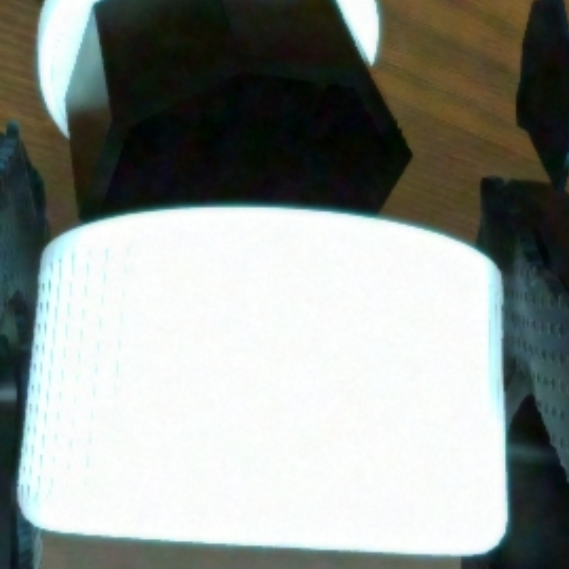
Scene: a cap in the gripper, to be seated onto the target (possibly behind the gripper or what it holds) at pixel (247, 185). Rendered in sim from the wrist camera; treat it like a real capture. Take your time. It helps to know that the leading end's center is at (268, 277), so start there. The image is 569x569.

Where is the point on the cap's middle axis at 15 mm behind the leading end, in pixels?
(259, 514)

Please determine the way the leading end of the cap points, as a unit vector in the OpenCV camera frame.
[0.05, -0.92, 0.40]

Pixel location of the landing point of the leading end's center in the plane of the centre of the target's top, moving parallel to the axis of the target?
(243, 186)

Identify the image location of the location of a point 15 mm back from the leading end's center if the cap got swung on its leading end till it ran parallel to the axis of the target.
(326, 480)

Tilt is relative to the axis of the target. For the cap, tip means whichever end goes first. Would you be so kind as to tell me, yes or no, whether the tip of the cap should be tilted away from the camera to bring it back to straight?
Yes

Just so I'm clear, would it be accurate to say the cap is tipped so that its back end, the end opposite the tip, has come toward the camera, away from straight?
No

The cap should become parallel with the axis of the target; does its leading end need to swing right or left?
left

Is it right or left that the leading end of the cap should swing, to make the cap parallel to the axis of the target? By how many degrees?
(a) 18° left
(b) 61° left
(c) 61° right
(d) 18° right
a

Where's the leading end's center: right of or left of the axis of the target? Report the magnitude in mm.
0 mm
